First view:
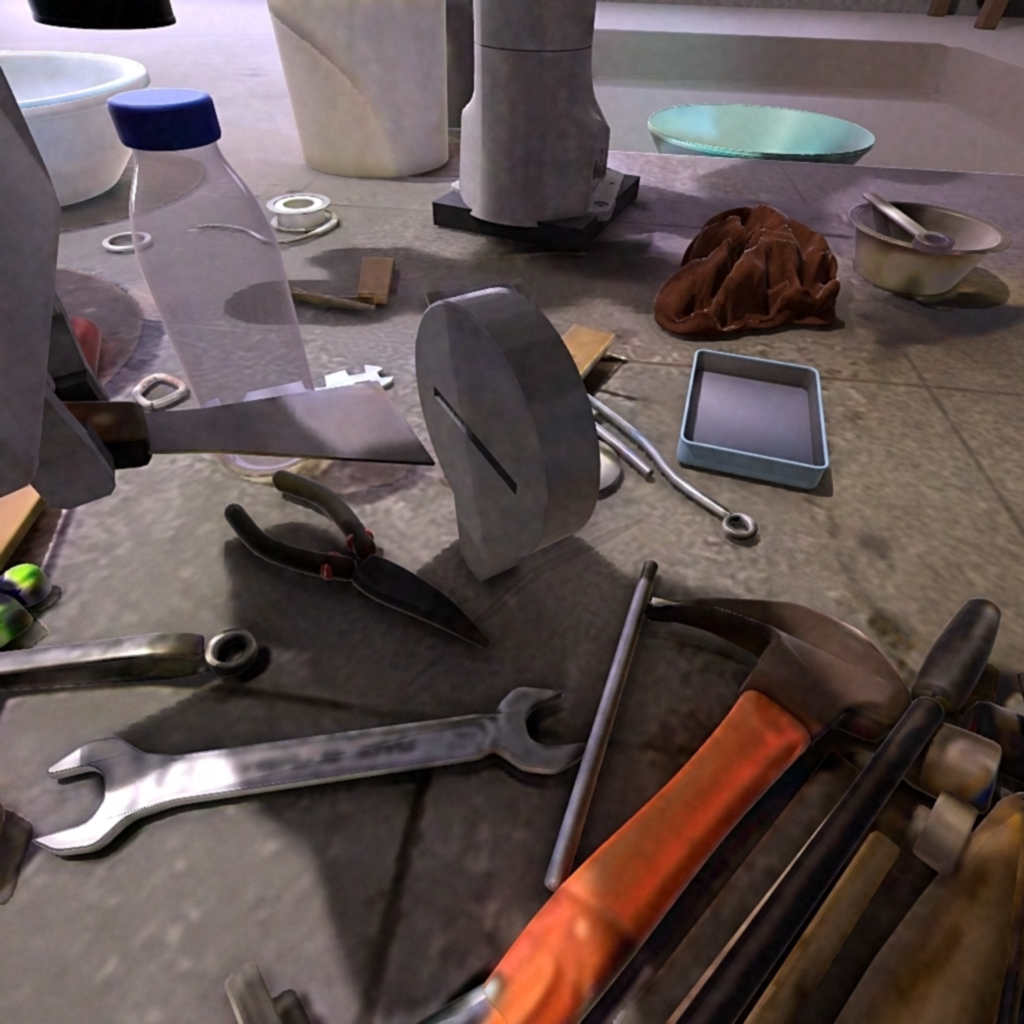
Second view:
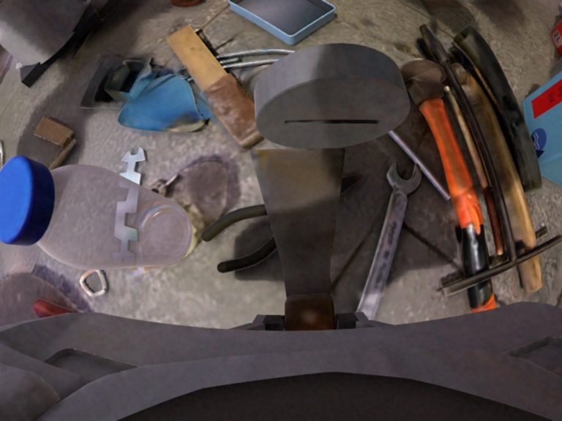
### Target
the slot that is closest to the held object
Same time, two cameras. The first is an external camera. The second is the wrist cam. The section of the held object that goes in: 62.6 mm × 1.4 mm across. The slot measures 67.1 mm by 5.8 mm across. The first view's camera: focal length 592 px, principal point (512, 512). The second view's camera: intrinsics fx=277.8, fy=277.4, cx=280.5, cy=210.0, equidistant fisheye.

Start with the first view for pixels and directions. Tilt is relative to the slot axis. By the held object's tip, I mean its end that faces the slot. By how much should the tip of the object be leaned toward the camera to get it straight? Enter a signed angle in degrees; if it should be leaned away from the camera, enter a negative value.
8°
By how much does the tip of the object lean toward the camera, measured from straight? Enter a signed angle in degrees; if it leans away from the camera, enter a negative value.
-8°
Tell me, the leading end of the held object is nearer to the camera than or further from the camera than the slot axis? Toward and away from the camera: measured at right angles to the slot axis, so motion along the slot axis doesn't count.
further
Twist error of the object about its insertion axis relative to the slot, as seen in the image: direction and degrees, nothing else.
counterclockwise 3°
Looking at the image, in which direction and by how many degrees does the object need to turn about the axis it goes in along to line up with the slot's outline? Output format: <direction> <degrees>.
clockwise 3
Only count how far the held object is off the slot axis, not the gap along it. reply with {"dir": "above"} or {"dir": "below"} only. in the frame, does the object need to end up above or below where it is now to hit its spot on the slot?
{"dir": "below"}
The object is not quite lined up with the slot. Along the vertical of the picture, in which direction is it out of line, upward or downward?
Upward
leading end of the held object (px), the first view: (404, 420)
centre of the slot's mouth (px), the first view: (472, 436)
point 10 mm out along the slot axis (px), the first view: (449, 444)
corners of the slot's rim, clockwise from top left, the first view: (433, 385), (517, 484), (515, 495), (434, 396)
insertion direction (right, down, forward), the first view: [0.85, -0.36, 0.39]
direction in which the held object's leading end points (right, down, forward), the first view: [0.83, -0.13, 0.55]
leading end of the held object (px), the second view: (298, 148)
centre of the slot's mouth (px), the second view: (334, 121)
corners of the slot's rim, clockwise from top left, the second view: (284, 120), (381, 120), (377, 123), (284, 124)
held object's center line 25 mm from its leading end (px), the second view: (300, 181)
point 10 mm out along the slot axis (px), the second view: (336, 134)
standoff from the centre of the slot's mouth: 18 mm
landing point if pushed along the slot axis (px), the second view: (295, 124)
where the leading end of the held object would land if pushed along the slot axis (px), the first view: (442, 407)
